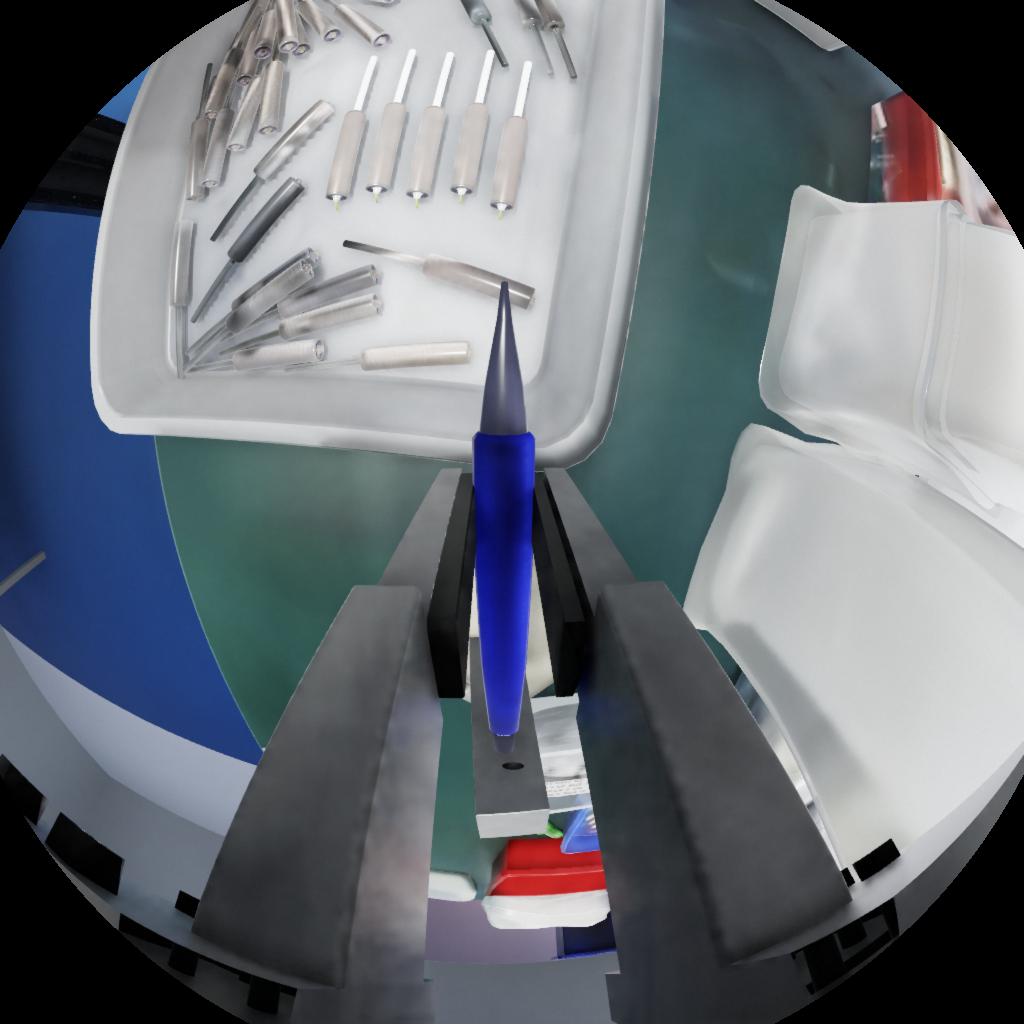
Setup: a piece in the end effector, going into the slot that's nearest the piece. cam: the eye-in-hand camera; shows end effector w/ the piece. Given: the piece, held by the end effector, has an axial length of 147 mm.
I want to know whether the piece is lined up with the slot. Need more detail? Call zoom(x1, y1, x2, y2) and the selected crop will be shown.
zoom(440, 680, 550, 790)
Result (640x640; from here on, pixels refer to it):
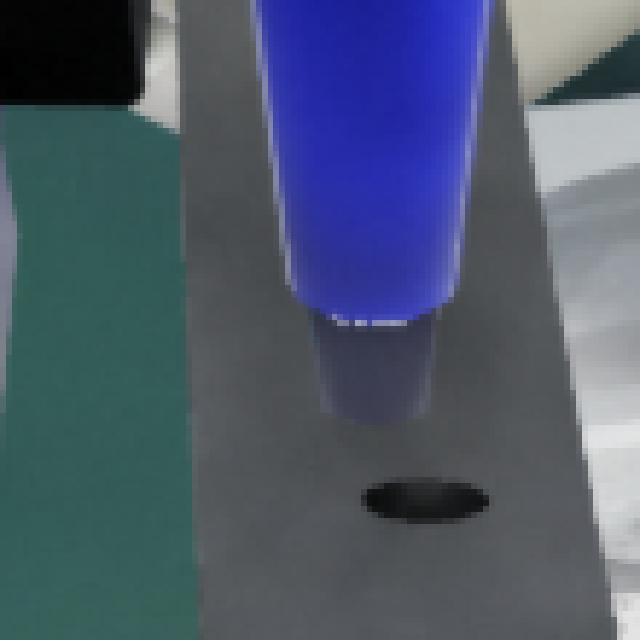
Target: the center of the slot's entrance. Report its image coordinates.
(425, 500)
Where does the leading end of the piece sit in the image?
(374, 418)
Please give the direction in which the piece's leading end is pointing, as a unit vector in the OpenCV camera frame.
[-0.01, 0.85, 0.52]
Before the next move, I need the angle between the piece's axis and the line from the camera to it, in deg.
24°
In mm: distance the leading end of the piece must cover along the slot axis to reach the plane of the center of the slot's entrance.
10.7 mm
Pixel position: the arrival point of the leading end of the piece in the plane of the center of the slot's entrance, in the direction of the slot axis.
(376, 494)
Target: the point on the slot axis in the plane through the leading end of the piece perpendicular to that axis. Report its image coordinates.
(425, 425)
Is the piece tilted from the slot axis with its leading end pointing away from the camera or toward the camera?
away
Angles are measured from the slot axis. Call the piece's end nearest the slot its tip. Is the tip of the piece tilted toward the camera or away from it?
away
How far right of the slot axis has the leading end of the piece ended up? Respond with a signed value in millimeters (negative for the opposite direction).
-3.3
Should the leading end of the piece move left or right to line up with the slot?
right
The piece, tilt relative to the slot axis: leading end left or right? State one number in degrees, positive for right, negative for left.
-1
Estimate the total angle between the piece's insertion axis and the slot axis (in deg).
7°
